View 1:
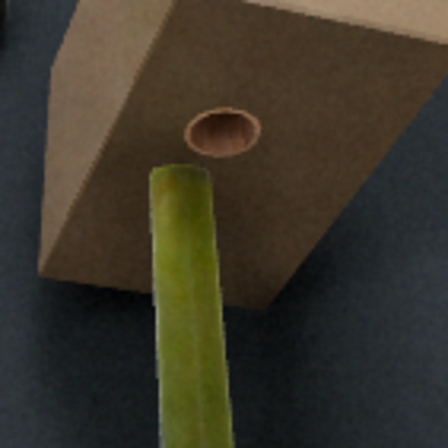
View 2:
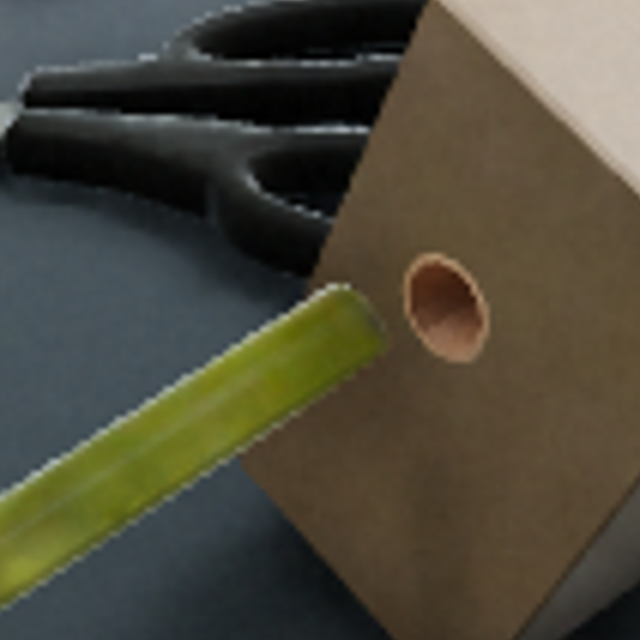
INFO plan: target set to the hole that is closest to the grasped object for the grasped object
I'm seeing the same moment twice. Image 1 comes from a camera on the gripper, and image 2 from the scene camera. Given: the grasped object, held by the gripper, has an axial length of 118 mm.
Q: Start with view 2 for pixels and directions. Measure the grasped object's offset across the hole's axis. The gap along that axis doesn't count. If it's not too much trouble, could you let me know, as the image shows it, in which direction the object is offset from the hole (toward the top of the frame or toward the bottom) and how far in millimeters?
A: Toward the top of the frame, 2.8 mm

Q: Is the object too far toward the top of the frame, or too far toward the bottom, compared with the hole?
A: Too far toward the top

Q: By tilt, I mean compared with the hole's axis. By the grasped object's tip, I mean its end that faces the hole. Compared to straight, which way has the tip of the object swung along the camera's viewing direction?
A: Toward the camera

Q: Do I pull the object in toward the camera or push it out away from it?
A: Pull it in toward the camera, 5.4 mm.

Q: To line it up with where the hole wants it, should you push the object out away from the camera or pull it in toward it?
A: Pull in

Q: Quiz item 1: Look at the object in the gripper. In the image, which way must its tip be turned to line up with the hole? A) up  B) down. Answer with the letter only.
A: B

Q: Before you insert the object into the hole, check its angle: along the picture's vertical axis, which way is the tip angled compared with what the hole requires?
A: Up

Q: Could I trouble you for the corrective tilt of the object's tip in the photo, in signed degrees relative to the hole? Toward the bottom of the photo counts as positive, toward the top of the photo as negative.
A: +5°
